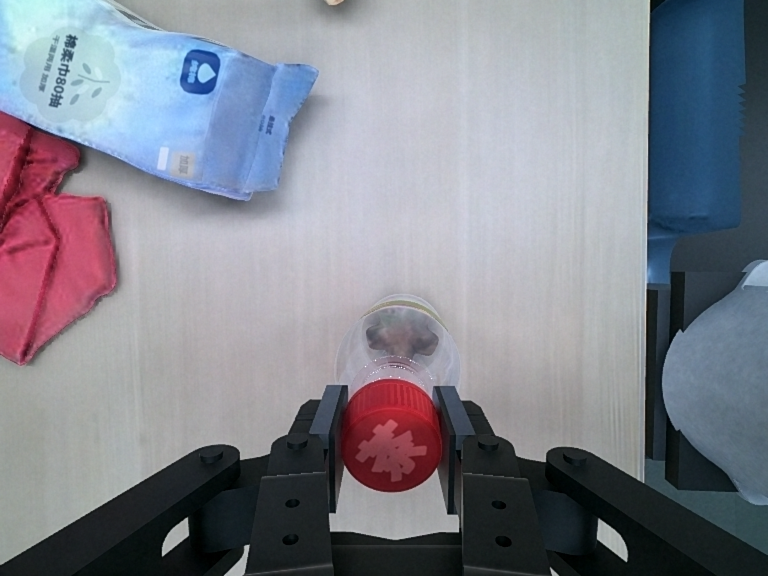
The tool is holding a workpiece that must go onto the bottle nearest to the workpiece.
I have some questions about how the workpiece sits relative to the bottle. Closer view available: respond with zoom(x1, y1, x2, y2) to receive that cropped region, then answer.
zoom(310, 320, 480, 490)
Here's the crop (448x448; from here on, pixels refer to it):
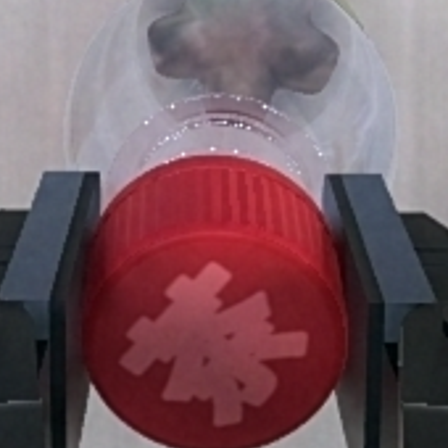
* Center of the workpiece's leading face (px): (212, 265)
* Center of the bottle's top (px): (215, 242)
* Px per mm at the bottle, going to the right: 7.8
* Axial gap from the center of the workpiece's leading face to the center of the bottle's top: 11 mm
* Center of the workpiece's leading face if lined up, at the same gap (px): (211, 271)
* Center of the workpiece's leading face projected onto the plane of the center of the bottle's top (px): (216, 237)
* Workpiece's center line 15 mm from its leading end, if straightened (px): (205, 310)

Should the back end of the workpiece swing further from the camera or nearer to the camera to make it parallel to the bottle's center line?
Nearer

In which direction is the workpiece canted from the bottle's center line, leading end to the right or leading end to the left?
Left
